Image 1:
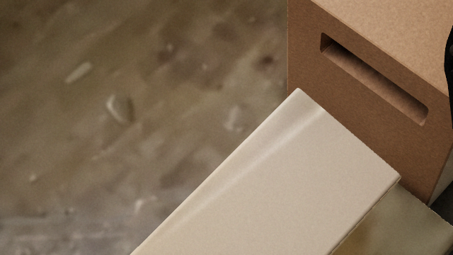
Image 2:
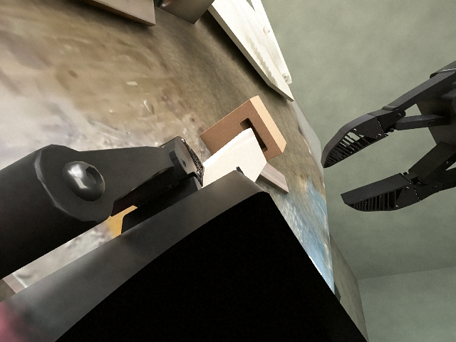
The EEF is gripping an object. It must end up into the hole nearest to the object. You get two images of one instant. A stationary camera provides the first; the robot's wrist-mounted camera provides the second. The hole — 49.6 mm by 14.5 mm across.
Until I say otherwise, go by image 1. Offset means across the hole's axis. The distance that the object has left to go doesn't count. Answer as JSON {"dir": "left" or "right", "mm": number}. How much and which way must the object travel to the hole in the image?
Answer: {"dir": "left", "mm": 8.0}
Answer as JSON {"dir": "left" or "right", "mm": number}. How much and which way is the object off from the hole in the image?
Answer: {"dir": "right", "mm": 8.0}
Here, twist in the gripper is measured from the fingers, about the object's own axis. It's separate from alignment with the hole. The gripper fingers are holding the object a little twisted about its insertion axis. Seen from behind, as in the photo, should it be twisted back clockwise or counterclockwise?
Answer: Counterclockwise
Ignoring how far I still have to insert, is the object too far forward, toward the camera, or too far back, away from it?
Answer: It's too far forward.
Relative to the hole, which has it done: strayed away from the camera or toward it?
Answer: toward
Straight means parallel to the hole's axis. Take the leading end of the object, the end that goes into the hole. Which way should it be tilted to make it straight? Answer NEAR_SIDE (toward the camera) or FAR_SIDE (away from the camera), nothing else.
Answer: FAR_SIDE
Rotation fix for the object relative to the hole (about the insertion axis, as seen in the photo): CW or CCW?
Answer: CCW
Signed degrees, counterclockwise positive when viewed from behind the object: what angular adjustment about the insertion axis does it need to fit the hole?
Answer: +8
